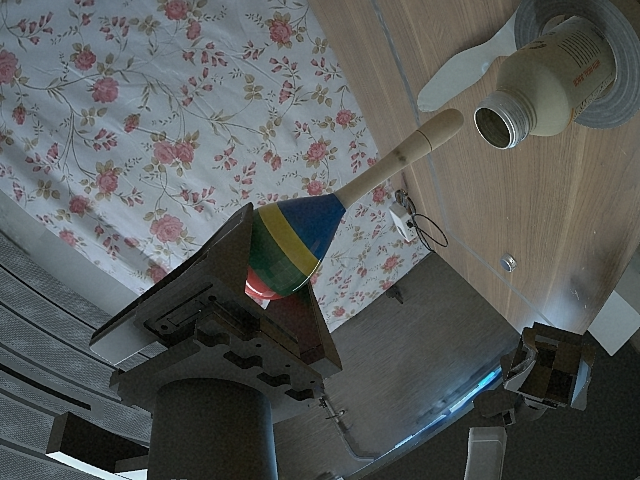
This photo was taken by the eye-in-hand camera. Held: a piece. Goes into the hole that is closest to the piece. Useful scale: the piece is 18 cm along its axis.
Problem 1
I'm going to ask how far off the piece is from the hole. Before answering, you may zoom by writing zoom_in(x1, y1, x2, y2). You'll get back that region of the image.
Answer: zoom_in(400, 40, 540, 180)
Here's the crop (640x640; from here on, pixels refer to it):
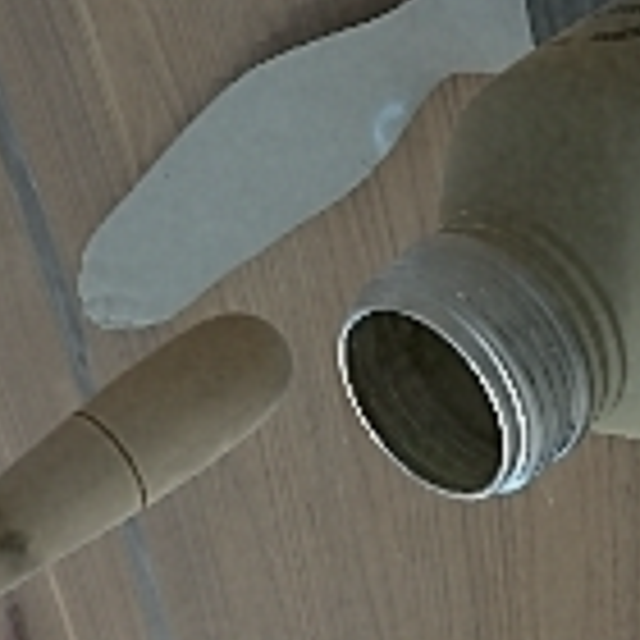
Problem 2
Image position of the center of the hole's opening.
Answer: (420, 403)
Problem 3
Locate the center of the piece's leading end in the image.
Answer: (277, 338)
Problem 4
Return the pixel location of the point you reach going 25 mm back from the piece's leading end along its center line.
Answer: (153, 427)
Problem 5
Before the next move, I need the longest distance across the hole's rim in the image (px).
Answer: 210 px
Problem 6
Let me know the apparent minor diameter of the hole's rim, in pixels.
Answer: 116 px
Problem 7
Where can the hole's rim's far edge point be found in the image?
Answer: (373, 433)
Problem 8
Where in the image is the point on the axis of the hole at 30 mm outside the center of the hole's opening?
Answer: (283, 510)
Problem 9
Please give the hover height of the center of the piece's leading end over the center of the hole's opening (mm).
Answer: 9 mm
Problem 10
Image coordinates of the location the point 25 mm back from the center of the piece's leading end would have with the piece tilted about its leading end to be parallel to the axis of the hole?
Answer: (158, 424)
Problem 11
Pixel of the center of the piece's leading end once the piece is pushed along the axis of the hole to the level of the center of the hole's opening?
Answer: (315, 311)
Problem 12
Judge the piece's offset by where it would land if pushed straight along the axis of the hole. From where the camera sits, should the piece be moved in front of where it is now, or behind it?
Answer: in front
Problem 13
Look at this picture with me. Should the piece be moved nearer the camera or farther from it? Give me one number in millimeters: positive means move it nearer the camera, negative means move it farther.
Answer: +7 mm
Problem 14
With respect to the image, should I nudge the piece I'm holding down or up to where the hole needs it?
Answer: down
